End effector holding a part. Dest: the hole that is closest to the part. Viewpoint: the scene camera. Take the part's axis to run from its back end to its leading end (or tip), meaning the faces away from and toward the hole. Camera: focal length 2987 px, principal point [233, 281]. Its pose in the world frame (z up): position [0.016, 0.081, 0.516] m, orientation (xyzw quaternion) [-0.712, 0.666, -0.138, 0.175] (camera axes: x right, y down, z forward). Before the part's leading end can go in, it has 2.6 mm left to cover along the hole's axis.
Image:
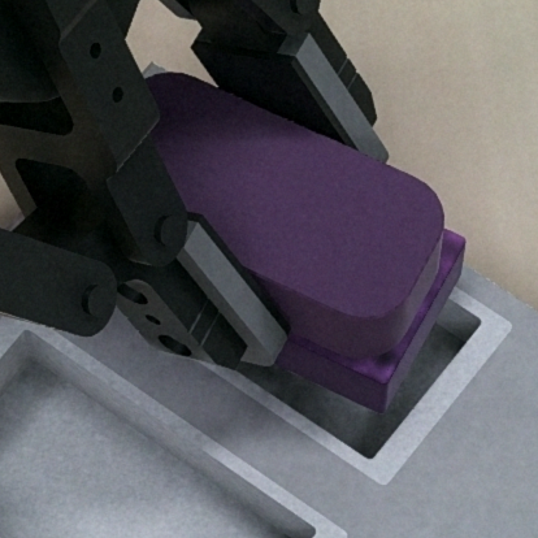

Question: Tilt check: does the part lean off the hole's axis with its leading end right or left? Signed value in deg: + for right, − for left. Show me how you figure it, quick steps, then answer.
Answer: Leading end at [266, 270]
30 mm back along its center line: [266, 198]
If it were straight, that would be at [261, 193]
The difference has a component of 4.7 px right
At about 5.89 px/mm, that's 4.7 / 5.89 = 0.8 mm
Its back end leans asin(0.8 / 30) = 2° that way, so its leading end points left
Answer: -2
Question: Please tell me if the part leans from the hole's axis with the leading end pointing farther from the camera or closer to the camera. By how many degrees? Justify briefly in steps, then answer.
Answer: If it were straight, the part would be seen about 26° from end-on
It's seen about 24° from end-on
Its back end leans 26 - 24 = 2° closer to the camera, so its leading end points farther from the camera
Answer: 2° farther
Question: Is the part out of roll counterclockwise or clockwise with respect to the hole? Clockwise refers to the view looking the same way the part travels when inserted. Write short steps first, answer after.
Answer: Across its leading end, its midline runs from [112, 197] to [423, 345]
Matched to the hole, that would run from [128, 176] to [408, 368]
So it's rolled about 10° counterclockwise
Answer: counterclockwise
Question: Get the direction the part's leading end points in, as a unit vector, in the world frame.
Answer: [0.03, 0.03, -1.00]
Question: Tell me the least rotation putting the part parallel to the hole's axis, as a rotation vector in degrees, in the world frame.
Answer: [-2, 2, 0]
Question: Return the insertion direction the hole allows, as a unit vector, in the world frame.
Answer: [0.00, 0.00, -1.00]
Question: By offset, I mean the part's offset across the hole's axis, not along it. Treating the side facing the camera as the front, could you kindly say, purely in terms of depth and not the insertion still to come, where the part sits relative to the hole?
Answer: Behind it
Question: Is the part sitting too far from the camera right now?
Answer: Yes
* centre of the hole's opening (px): [280, 292]
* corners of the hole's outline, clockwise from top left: [194, 131], [483, 320], [371, 463], [79, 265]
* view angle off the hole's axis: 26°
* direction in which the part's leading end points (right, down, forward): [0.01, 0.41, 0.91]
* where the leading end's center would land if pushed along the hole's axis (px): [266, 277]
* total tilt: 2°
